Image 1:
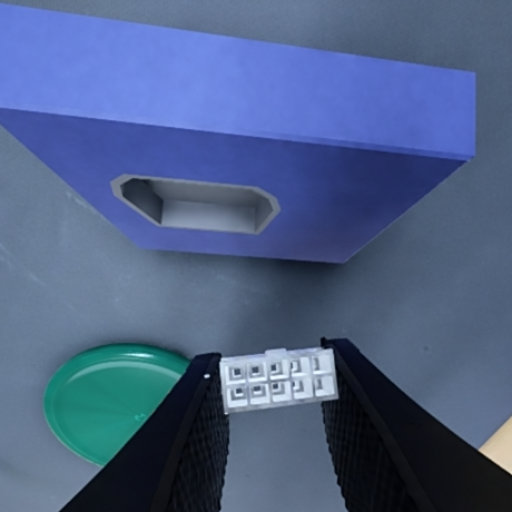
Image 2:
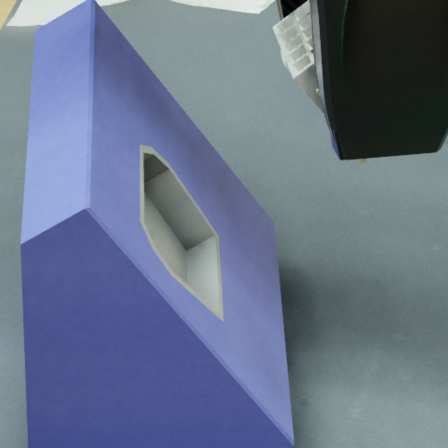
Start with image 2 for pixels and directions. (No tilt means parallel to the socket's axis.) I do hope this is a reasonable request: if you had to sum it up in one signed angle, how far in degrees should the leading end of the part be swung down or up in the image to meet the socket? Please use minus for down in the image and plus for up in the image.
+7°

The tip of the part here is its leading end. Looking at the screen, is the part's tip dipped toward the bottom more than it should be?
Yes

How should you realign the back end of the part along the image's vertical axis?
Tilt it down

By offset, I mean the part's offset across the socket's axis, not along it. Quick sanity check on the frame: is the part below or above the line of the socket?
Above

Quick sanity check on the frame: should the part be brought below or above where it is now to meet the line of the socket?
Below

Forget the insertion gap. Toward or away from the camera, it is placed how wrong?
Too far away from the camera

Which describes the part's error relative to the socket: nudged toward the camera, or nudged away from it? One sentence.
It's nudged away from the camera.

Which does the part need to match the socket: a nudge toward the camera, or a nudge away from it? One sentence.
It needs a nudge toward the camera.

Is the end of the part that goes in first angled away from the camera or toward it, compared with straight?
toward
